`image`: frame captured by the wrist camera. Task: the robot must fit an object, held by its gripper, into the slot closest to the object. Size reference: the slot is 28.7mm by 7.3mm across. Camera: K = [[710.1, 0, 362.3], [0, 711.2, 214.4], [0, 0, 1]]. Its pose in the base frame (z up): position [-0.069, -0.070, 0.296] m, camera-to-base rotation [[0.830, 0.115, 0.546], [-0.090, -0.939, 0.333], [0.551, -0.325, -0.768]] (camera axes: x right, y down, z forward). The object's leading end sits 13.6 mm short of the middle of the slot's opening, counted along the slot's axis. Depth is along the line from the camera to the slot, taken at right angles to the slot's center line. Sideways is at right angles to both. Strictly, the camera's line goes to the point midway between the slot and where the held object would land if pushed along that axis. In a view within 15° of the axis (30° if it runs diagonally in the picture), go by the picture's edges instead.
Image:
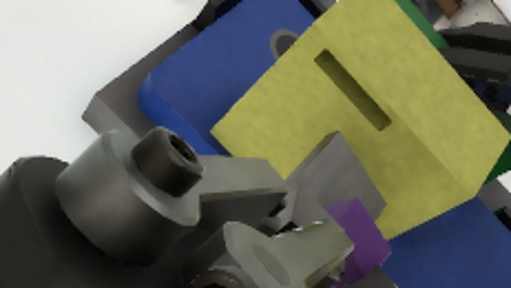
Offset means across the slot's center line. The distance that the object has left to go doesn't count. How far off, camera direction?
9 mm too far from the camera.
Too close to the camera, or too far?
Too far.
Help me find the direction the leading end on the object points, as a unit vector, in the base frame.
[0.67, 0.74, -0.04]
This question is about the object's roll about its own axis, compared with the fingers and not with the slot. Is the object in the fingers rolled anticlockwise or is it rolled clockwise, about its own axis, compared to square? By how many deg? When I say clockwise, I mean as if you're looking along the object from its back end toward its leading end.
Clockwise, 13°
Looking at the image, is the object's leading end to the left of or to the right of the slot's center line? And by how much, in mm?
Right, 16 mm
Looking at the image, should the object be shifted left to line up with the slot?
Yes
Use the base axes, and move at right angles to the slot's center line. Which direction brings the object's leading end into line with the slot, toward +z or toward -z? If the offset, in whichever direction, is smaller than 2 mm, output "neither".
+z
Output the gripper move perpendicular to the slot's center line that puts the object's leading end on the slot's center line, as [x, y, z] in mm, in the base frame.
[-12.8, 11.3, 6.7]
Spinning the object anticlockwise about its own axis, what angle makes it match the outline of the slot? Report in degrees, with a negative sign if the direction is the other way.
14
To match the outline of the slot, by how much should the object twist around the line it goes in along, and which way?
Anticlockwise, 14°.
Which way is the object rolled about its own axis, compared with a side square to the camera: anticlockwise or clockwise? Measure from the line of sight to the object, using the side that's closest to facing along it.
Clockwise
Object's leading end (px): (358, 169)
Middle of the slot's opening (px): (353, 91)
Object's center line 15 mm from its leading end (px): (332, 200)
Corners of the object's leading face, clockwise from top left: (326, 133), (340, 128), (389, 204), (374, 207)
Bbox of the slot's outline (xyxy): [312, 47, 393, 132]
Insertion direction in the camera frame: [0.48, -0.63, 0.61]
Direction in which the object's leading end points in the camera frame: [0.47, -0.61, 0.64]
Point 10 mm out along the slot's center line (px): (336, 109)
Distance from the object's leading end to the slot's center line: 18 mm
